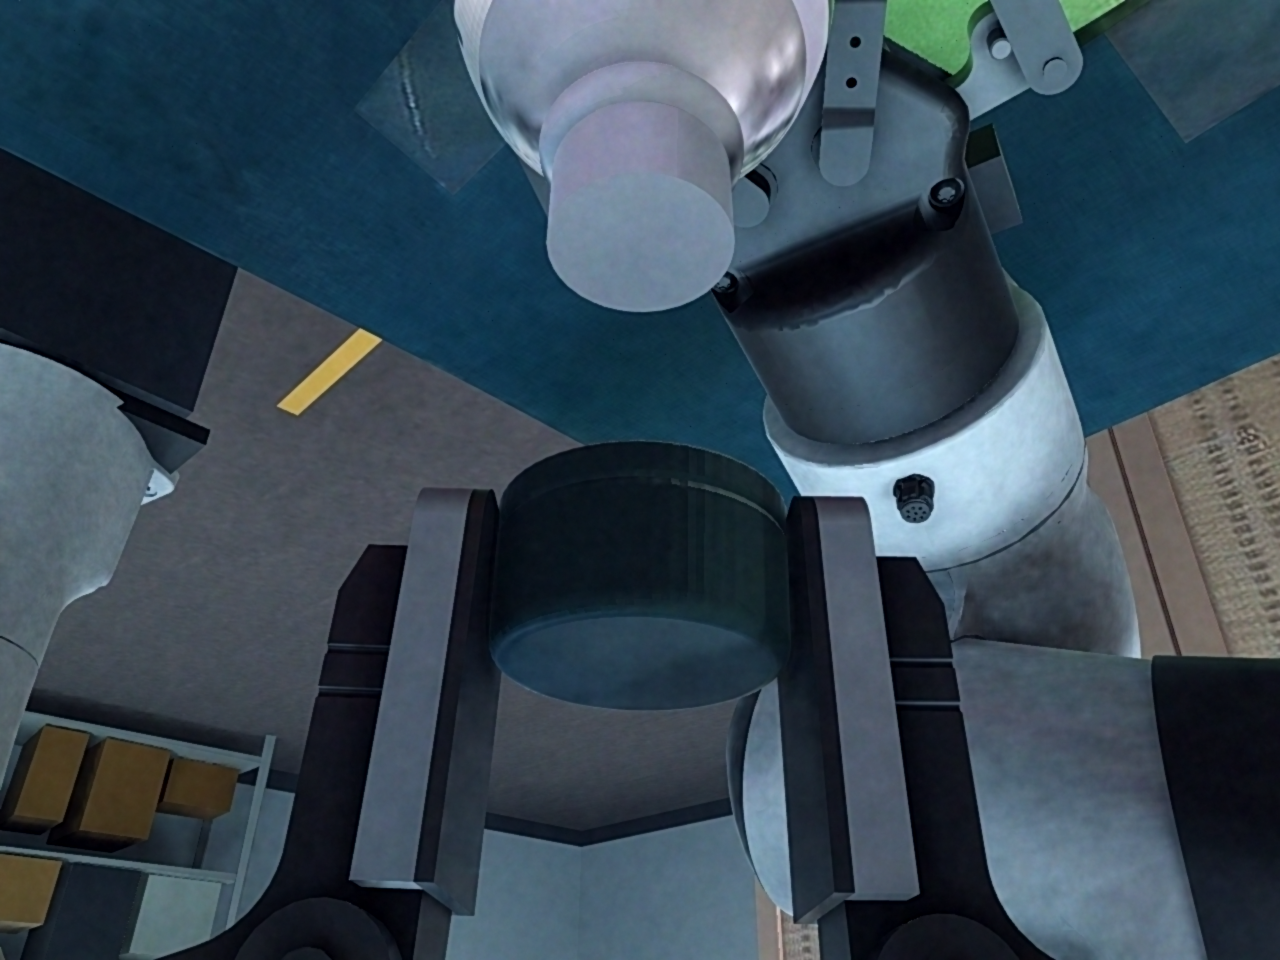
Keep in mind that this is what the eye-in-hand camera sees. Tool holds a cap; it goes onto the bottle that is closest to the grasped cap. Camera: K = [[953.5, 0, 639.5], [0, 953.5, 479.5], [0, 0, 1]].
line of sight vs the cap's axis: 61 deg
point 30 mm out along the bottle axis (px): (638, 419)
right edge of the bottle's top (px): (734, 249)

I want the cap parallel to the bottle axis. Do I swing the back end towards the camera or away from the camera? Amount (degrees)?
0 deg
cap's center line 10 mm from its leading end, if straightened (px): (642, 599)

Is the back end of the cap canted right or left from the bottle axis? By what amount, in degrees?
1 deg left
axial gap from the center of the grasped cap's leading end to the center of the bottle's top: 48.0 mm
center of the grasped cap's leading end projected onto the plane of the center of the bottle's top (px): (644, 212)
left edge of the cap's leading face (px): (499, 513)

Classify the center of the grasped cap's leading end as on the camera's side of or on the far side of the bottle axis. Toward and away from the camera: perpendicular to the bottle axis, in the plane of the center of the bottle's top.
camera's side

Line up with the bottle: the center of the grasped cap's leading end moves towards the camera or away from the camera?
away
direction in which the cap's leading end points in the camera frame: [0.02, -0.85, 0.52]
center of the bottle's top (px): (640, 248)
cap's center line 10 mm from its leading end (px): (640, 599)
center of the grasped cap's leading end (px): (642, 516)
